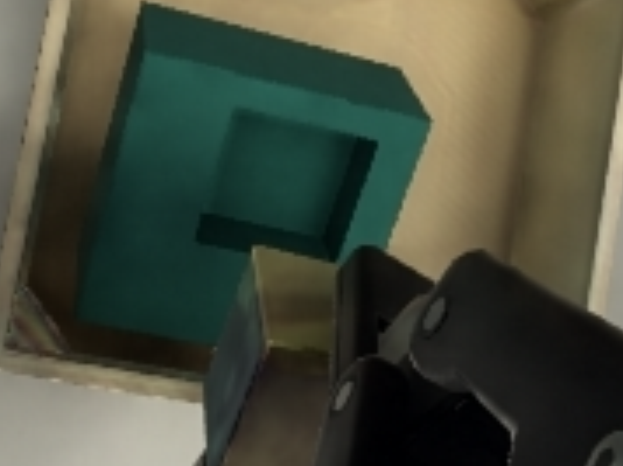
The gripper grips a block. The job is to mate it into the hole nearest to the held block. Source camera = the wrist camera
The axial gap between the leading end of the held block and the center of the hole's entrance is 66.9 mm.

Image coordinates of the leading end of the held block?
[310, 337]
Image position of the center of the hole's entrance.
[285, 191]
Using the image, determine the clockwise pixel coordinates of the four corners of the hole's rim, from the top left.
[233, 105], [379, 141], [333, 271], [193, 242]
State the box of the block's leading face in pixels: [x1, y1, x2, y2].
[200, 242, 423, 423]
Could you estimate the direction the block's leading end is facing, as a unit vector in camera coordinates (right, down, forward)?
[-0.13, -0.48, 0.87]
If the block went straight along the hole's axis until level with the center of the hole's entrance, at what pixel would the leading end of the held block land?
[266, 172]
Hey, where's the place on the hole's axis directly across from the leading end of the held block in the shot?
[335, 359]
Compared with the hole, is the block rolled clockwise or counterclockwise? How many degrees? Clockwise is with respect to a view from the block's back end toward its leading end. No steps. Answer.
clockwise, 2 degrees
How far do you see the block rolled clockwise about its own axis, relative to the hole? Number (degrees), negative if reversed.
2
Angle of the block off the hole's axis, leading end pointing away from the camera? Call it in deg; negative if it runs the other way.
-2
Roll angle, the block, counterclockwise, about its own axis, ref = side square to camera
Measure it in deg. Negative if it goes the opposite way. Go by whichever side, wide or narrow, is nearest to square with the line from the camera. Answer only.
-29
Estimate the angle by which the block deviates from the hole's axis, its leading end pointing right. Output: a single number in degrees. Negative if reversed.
2
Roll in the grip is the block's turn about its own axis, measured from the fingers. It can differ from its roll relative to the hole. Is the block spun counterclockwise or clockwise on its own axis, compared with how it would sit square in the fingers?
counterclockwise
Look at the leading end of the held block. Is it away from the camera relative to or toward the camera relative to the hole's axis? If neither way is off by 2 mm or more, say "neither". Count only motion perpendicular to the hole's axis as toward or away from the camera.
toward
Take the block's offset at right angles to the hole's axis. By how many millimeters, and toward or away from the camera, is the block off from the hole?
5.6 mm toward the camera.
